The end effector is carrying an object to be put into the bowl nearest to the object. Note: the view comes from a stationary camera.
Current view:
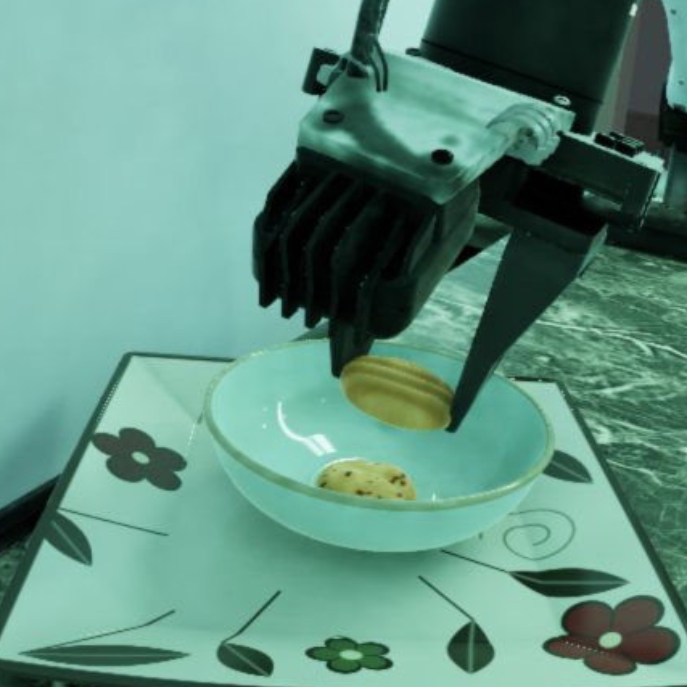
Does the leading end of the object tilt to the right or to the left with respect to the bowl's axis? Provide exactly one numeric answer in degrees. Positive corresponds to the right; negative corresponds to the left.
-11.6
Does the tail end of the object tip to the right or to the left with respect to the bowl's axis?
right
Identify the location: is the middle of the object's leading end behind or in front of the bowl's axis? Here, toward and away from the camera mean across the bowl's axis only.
in front
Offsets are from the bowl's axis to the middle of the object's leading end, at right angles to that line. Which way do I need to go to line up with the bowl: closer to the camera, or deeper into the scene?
Deeper into the scene.
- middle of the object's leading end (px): (396, 401)
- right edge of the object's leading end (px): (453, 418)
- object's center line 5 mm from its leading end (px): (401, 387)
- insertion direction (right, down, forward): [-0.09, 0.92, 0.39]
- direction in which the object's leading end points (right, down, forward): [-0.29, 0.88, 0.38]
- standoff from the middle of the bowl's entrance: 0.0120 m
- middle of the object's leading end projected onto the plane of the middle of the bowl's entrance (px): (392, 432)
